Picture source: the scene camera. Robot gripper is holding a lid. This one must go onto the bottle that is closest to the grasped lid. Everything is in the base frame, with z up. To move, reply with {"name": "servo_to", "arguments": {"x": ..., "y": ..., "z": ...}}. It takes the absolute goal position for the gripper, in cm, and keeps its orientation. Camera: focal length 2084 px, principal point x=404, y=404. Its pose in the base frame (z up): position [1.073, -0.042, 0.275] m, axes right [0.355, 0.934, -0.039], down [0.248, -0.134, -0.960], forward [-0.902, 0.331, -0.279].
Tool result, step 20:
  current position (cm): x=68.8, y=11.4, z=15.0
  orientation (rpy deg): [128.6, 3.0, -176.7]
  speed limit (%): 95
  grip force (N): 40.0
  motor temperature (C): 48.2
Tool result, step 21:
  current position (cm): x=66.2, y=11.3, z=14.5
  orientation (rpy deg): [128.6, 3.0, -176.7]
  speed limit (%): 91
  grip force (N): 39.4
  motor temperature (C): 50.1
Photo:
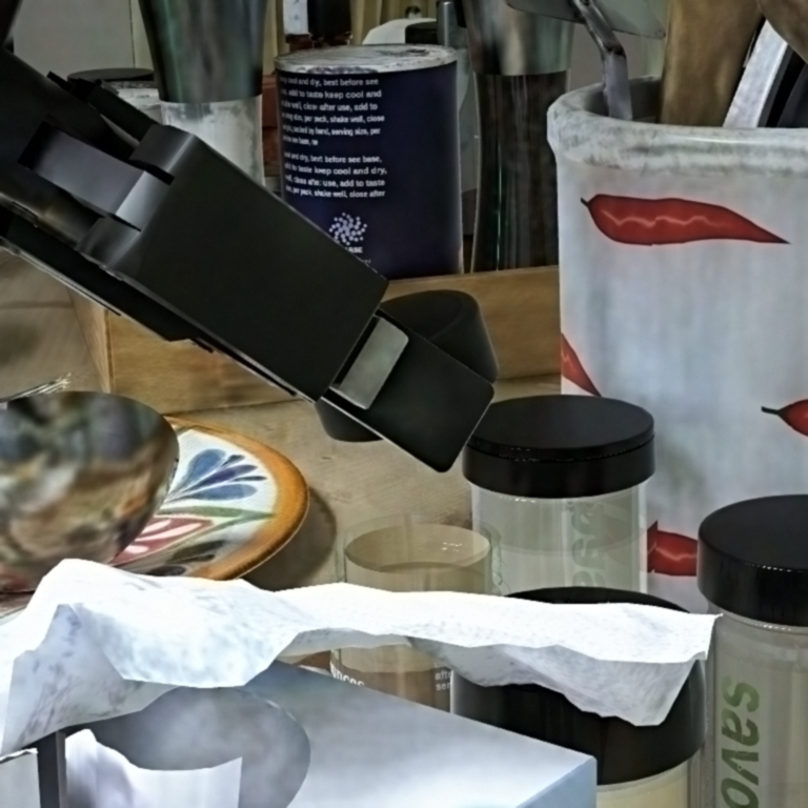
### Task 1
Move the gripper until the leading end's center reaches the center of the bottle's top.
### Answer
{"name": "servo_to", "arguments": {"x": 66.2, "y": 11.3, "z": 11.2}}
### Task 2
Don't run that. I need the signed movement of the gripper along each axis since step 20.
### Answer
x=-2.6, y=-0.1, z=-0.5
